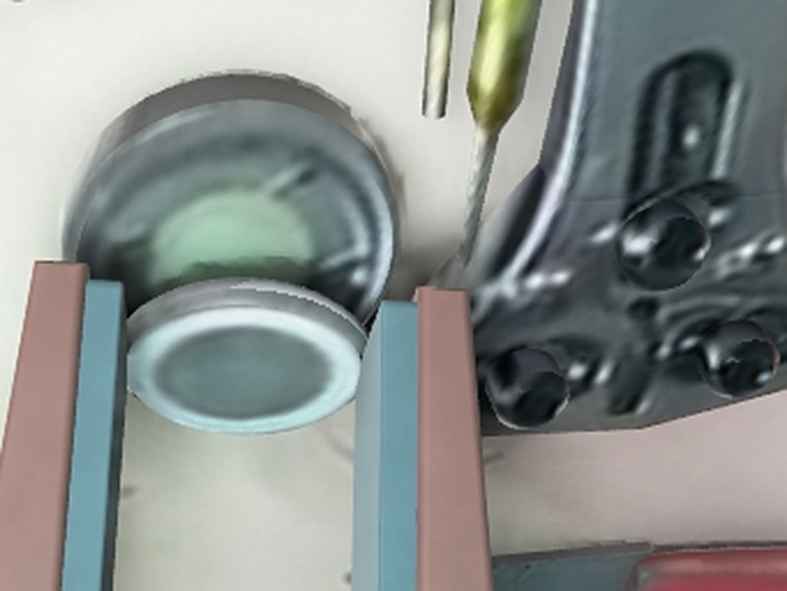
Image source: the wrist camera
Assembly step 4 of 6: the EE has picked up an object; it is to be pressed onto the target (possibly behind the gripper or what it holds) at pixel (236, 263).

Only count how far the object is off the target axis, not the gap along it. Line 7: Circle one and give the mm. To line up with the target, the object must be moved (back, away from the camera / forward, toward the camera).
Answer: Forward, toward the camera, 6.5 mm
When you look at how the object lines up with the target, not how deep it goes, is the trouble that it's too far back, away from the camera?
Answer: Yes
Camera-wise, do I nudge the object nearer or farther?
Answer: nearer
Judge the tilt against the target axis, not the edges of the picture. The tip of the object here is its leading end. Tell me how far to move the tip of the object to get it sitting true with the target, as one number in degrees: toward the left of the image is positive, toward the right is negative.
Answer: 13.4°
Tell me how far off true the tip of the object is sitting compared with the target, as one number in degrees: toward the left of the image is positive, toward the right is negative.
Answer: -13.4°
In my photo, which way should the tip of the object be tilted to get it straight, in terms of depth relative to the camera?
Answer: Away from the camera
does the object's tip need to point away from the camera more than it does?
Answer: yes
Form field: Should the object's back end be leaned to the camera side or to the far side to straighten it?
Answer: The back end should be leaned 14.2° to the camera side.
